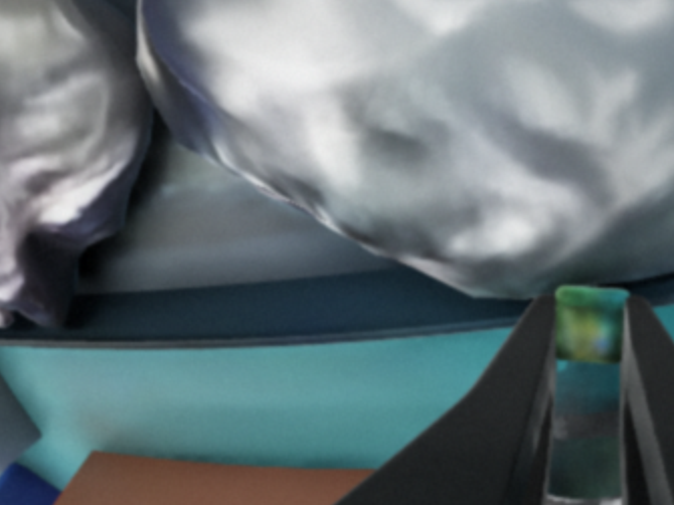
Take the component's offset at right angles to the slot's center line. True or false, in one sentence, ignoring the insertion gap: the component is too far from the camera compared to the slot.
True, it is too far from the camera.
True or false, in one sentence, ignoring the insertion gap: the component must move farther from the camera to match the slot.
False, it must not move farther from the camera.
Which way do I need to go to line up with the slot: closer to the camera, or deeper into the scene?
Closer to the camera.
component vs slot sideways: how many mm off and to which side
1.2 mm, right
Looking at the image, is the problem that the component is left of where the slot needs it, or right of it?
It's right of it.
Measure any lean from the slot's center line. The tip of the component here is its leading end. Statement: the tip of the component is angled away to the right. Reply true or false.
false
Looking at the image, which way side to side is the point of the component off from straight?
Left
